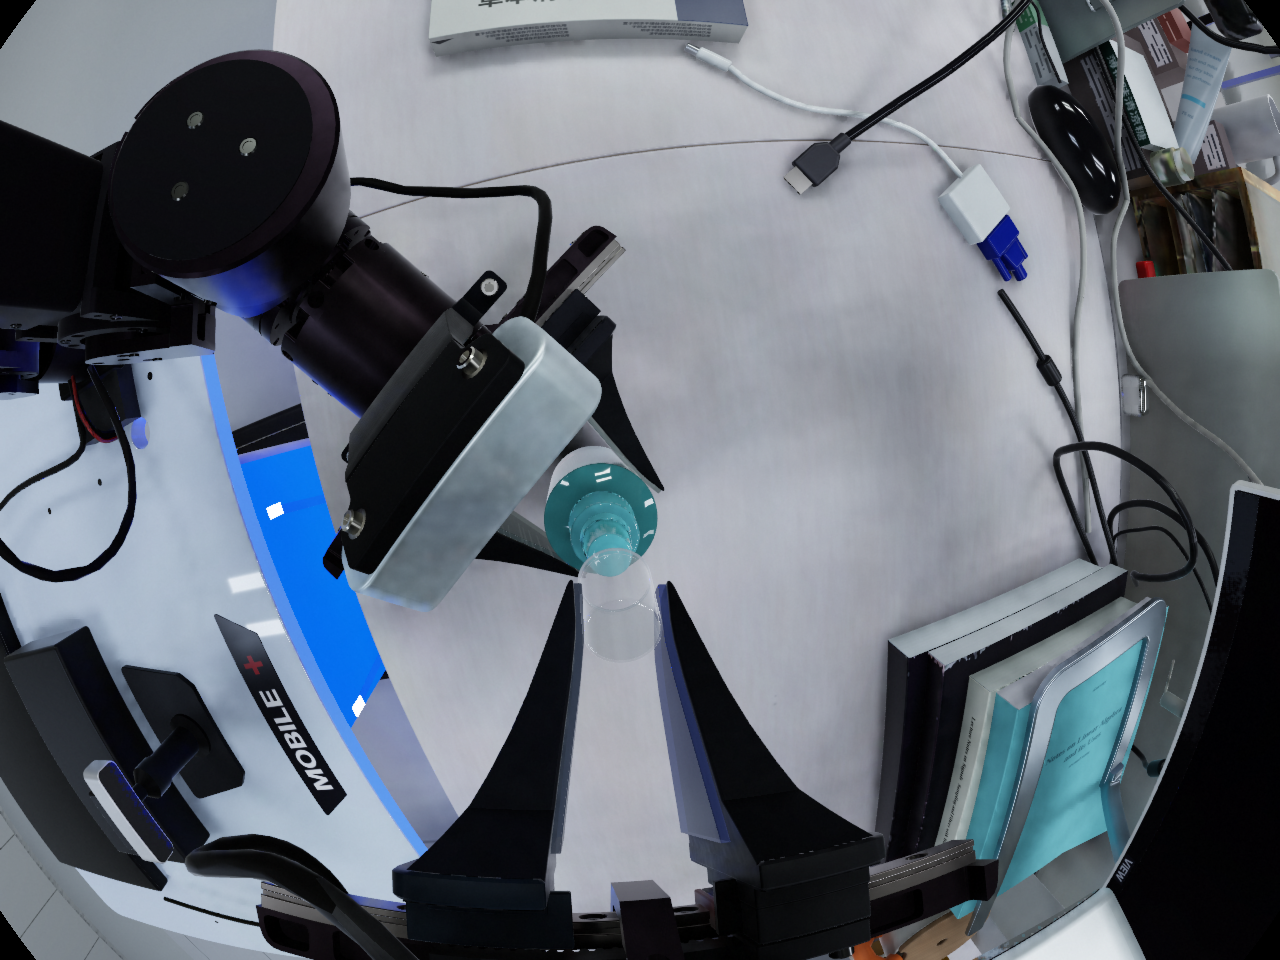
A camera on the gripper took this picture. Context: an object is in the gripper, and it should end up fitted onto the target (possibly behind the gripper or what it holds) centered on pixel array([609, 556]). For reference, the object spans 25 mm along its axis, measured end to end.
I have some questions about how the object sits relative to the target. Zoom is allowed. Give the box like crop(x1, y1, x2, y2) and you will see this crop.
crop(530, 470, 710, 650)
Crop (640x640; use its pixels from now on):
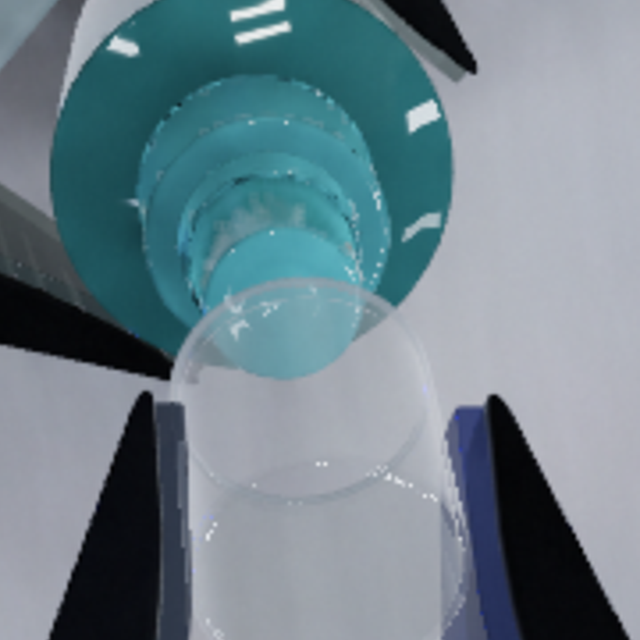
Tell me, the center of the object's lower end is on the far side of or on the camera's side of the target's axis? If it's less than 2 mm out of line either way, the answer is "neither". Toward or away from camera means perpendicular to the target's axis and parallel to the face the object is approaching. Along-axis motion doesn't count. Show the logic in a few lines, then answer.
Leading end at (301, 393), target at (284, 306)
Gap along the axis ≈ 22.8 mm
Pushed straight on, it lands at (282, 302)
Its miss has a component of 4.0 px towards the camera
Scale that way ≈ 10.55 px/mm
Offset = 4.0 / 10.55 = 0.4 mm
So: neither
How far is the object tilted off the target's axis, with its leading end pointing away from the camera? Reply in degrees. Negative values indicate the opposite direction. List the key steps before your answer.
If it were straight, the object would be seen about 21° from end-on
It's seen about 30° from end-on
Its back end leans 30 - 21 = 9° away from the camera, so its leading end points towards the camera
So: -9
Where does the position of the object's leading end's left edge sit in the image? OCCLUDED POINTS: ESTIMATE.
(172, 417)
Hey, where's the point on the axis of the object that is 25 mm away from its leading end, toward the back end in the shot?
(330, 579)
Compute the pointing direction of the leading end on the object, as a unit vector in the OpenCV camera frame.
[-0.12, -0.33, 0.94]
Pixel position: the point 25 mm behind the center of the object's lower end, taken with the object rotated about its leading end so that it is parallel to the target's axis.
(329, 527)
